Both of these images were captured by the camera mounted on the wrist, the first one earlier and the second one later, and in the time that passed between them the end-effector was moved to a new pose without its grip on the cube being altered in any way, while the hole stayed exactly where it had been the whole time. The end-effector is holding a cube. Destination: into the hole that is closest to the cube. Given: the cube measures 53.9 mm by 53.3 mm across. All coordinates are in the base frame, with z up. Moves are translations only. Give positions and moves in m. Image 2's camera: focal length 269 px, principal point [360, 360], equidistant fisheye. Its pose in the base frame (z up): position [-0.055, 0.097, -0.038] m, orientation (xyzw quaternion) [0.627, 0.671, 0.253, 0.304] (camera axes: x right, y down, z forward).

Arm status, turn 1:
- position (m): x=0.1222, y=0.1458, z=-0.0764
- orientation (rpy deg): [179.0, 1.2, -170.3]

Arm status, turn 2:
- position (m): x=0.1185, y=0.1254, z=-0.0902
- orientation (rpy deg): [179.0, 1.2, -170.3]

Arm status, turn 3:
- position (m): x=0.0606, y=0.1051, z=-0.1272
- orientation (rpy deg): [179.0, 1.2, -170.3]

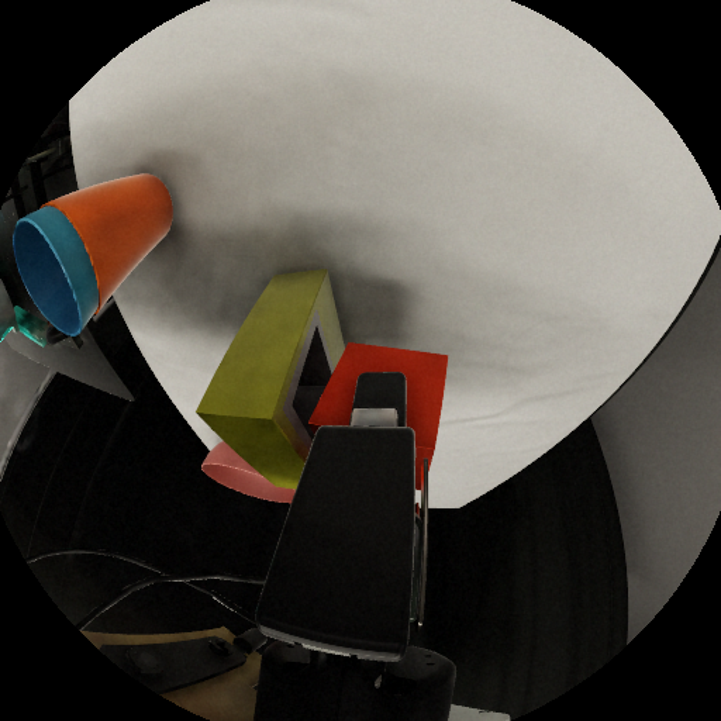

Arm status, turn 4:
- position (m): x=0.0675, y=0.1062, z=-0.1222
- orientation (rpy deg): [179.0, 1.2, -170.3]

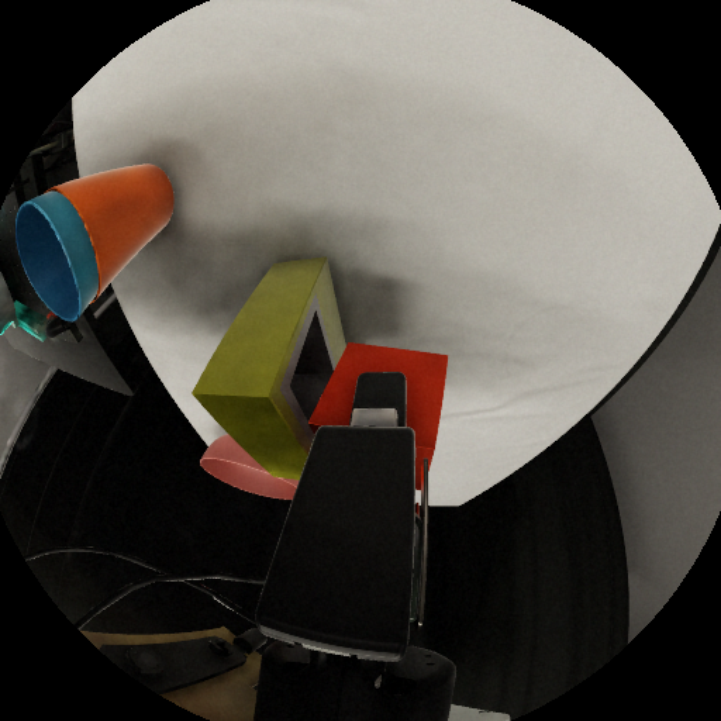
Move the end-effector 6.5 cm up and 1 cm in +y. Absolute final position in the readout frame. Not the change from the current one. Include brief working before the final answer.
Now at x=0.0675, y=0.1062, z=-0.1222
Move by x=0.0000, y=0.0100, z=0.0650
x: 0.0675 + 0.0000 = 0.0675
y: 0.1062 + 0.0100 = 0.1162
z: -0.1222 + 0.0650 = -0.0572
Final answer: x=0.0675, y=0.1162, z=-0.0572
